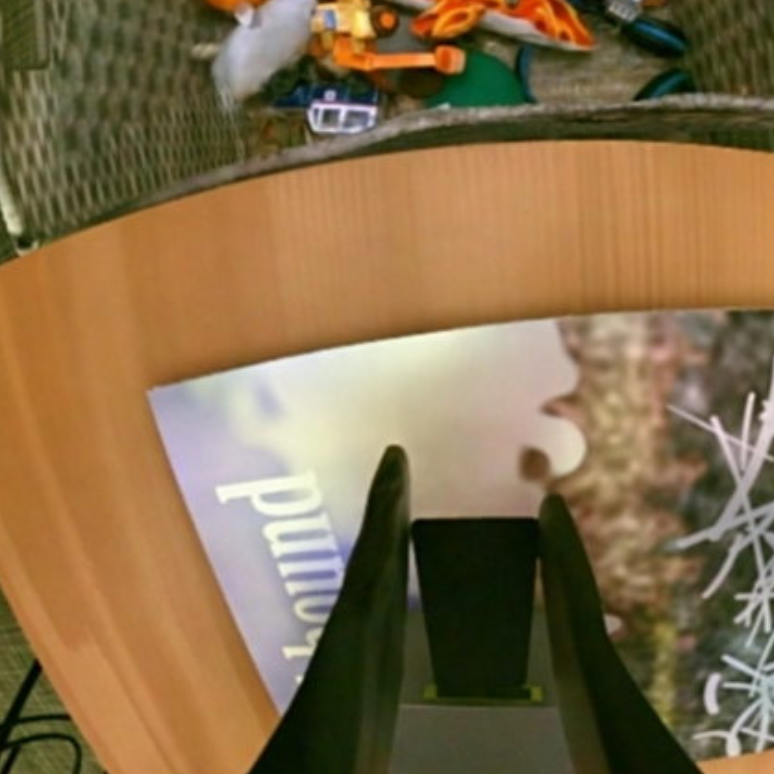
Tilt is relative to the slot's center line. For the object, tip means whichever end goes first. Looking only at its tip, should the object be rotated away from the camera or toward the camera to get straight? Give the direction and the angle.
Toward the camera, 18°
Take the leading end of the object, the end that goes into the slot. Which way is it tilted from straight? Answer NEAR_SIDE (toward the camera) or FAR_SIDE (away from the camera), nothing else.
FAR_SIDE
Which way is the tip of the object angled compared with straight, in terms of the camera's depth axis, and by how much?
Away from the camera, 18°
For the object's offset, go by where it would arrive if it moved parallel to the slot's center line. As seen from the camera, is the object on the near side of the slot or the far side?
near
